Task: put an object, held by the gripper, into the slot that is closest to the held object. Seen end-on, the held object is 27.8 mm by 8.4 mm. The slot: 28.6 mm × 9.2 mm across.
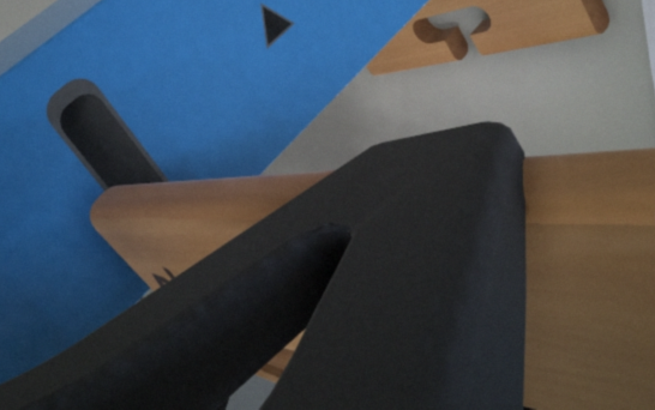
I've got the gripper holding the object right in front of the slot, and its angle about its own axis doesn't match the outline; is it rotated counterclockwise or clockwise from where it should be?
It's rotated 2° counterclockwise from where it should be.
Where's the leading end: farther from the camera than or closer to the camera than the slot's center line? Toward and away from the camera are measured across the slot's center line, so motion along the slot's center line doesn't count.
closer
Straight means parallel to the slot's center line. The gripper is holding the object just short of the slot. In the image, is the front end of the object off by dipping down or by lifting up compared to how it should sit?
down
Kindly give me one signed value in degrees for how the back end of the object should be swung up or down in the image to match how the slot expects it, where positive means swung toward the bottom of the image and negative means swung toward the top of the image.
+3°
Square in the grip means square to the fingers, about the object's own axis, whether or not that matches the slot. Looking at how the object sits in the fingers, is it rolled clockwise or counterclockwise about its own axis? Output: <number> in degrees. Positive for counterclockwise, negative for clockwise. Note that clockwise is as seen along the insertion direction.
1
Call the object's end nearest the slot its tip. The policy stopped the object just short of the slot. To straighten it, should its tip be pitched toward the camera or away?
Its tip should be pitched toward the camera.
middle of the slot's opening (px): (120, 163)
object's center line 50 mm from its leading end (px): (354, 277)
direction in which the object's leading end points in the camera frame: [-0.60, 0.04, 0.80]
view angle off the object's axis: 26 degrees
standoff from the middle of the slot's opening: 19.4 mm
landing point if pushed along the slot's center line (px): (106, 247)
